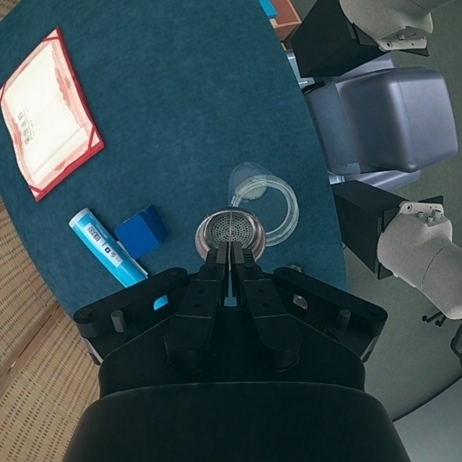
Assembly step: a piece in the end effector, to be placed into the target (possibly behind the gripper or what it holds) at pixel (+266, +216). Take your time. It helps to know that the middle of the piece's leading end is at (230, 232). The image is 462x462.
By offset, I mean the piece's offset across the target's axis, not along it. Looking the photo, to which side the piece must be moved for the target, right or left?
Right
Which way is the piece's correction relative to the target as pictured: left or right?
Right
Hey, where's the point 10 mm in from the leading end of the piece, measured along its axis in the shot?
(230, 239)
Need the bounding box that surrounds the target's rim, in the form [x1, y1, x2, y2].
[236, 186, 295, 243]
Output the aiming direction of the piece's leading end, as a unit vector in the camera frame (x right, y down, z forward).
[-0.02, -0.50, 0.87]
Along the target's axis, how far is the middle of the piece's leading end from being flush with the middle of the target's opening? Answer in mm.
Unclear at this size: probably 10 to 31 mm. A closer look would settle it.
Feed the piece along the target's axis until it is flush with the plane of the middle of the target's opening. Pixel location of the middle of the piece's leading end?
(230, 222)
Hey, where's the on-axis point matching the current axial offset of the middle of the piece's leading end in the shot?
(271, 225)
